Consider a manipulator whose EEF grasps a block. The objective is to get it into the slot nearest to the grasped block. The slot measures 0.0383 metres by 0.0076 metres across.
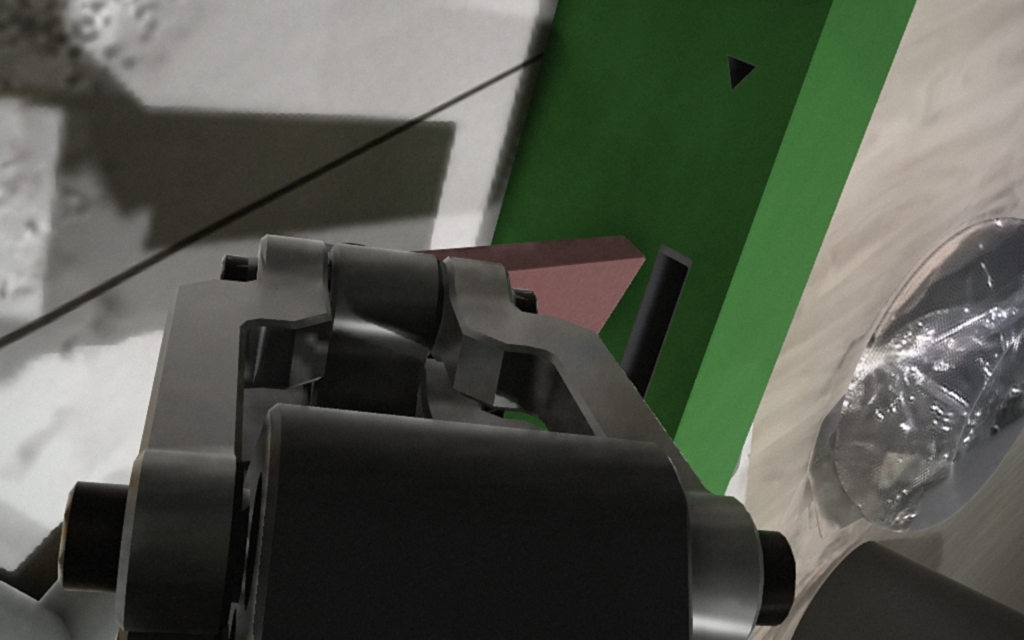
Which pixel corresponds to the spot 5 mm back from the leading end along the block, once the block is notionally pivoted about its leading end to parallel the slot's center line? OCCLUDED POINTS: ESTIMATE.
(576, 318)

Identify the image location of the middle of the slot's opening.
(645, 343)

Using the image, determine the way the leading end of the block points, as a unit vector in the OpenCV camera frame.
[0.66, -0.12, 0.74]

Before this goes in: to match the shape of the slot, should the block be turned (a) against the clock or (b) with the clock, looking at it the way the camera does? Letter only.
a

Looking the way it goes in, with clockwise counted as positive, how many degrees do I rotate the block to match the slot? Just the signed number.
-15

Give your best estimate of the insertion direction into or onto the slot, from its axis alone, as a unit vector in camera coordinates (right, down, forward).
[0.66, -0.12, 0.74]

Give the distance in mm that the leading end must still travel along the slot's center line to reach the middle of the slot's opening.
15.8 mm

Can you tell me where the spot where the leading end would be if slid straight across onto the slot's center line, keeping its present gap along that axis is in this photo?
(599, 353)

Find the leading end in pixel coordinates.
(592, 315)

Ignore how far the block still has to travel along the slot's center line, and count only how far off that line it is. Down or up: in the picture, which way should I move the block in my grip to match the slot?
down

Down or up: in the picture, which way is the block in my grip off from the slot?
up

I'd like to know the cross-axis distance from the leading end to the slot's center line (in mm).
7.6 mm
